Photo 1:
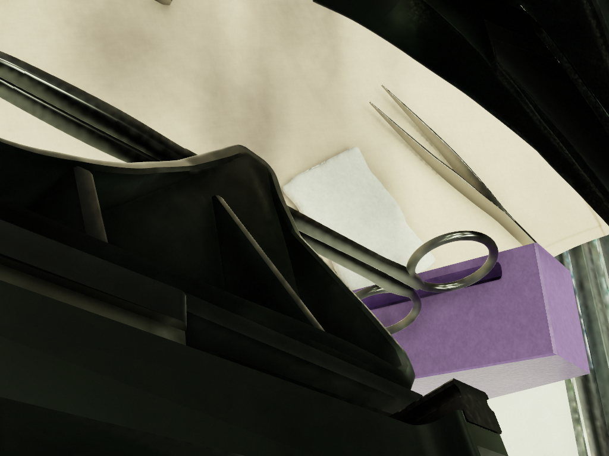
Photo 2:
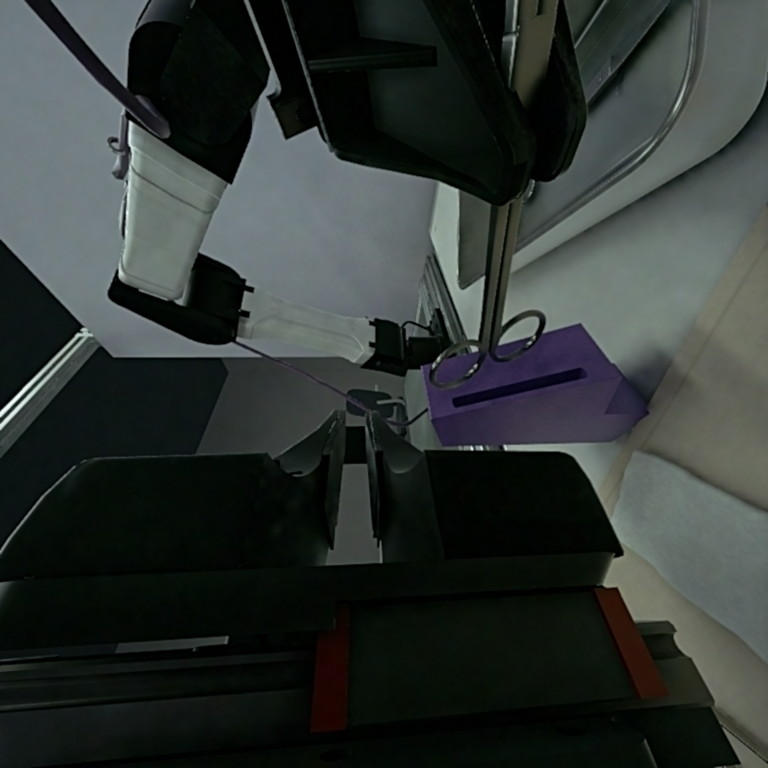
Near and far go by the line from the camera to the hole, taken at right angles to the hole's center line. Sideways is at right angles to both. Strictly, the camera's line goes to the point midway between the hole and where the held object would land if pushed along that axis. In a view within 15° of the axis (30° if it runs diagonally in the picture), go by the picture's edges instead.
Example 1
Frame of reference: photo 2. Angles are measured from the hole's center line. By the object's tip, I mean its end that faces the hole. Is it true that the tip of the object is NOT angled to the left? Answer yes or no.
no
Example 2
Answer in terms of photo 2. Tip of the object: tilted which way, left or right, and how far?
7° to the left
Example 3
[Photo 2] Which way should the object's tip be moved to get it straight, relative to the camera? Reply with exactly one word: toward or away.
toward
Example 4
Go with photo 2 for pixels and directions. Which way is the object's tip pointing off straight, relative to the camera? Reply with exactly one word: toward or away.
away
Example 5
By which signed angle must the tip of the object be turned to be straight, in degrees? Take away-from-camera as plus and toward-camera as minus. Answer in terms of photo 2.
-3°
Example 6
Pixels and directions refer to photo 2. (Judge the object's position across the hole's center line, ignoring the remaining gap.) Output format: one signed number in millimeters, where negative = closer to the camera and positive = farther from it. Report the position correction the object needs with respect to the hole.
-6
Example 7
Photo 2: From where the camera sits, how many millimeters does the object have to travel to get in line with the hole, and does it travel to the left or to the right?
13 mm, to the right
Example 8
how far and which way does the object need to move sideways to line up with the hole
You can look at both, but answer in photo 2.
13 mm right
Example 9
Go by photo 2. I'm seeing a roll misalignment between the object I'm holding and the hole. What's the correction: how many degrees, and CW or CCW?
18° CW
